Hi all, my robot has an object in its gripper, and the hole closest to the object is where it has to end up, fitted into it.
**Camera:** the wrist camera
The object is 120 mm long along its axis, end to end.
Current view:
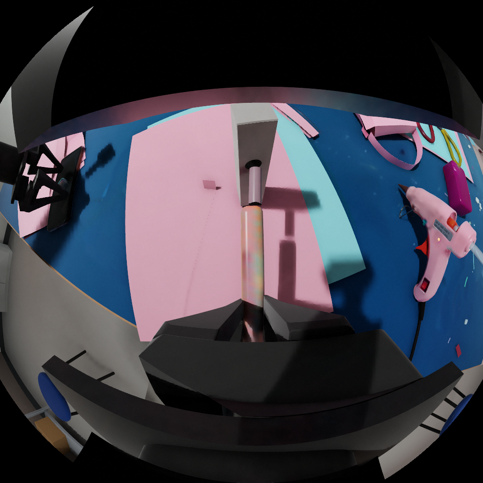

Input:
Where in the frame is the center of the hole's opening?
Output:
(253, 164)
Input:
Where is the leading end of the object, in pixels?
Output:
(255, 169)
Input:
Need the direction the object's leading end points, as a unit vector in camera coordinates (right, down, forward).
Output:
[0.00, -1.00, 0.10]
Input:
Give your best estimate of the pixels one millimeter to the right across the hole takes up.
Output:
1.4
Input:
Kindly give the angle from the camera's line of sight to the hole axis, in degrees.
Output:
56
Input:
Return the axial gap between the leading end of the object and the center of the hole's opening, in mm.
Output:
4.0
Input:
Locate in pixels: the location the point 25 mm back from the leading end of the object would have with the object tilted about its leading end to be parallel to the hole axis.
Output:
(264, 200)
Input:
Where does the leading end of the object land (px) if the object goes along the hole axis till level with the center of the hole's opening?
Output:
(254, 164)
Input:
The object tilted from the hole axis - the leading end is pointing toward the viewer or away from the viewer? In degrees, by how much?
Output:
5 degrees toward
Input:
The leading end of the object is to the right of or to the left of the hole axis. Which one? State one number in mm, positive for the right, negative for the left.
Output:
0.5
